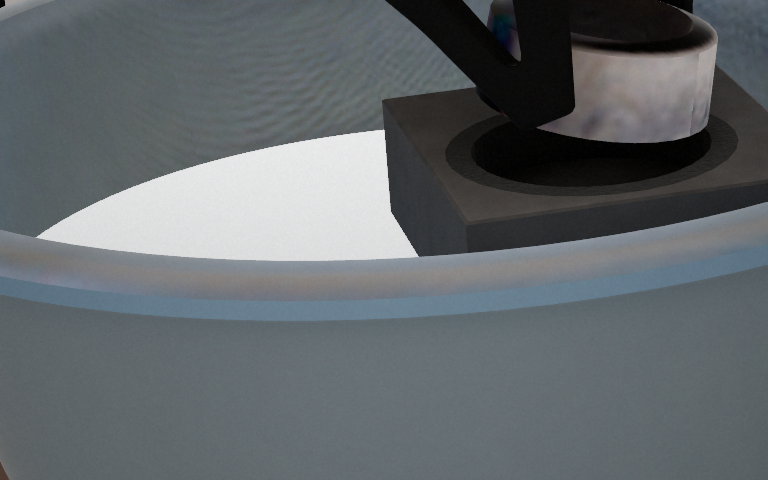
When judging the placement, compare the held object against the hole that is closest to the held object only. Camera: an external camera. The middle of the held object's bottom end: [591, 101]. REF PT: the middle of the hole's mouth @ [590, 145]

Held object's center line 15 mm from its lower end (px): [600, 41]
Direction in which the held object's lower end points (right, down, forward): [-0.12, 0.92, 0.37]
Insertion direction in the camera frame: [0.08, 0.93, 0.36]
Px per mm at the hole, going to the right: 4.3
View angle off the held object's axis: 72°
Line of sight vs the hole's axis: 71°
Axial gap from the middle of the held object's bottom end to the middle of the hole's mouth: 8.0 mm
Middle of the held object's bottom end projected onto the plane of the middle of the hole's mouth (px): [593, 133]
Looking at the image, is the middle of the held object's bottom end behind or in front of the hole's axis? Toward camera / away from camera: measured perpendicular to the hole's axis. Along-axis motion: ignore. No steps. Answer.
Behind
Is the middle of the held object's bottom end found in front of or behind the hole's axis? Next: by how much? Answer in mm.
Behind, 8.5 mm
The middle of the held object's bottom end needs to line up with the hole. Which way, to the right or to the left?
Left
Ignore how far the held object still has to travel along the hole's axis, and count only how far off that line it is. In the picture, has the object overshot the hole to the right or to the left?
It has overshot to the right.
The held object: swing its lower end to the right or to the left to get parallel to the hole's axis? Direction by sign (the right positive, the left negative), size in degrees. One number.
11
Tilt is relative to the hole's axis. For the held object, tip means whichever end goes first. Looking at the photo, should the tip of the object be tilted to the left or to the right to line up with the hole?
To the right.
